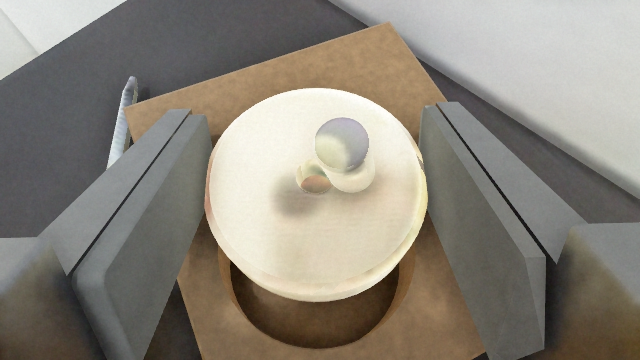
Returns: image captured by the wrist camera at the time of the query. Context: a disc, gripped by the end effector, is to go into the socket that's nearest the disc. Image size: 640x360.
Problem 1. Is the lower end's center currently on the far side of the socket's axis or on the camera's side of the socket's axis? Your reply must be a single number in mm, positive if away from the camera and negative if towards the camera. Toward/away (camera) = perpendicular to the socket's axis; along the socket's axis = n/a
6.7
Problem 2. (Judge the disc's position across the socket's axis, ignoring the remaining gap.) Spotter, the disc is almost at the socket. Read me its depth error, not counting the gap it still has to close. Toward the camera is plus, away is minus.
-6.7 mm
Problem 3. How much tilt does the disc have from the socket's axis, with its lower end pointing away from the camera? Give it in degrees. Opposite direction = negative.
1
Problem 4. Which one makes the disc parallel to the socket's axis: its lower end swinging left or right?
Left
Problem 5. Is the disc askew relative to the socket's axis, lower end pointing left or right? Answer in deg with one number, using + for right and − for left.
3
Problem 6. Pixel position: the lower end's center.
(316, 200)
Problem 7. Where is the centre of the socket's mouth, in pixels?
(317, 241)
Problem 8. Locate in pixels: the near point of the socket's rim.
(306, 348)
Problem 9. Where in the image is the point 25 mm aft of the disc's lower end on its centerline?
(313, 139)
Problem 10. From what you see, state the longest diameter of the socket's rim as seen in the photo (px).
198 px
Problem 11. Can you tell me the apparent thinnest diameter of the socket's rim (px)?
192 px
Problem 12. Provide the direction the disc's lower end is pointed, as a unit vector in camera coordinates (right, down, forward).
[0.01, 0.41, 0.91]
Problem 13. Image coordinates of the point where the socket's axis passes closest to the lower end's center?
(318, 232)
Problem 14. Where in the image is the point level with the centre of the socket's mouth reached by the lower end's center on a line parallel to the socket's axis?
(315, 212)
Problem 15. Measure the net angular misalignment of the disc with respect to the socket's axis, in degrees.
3 deg
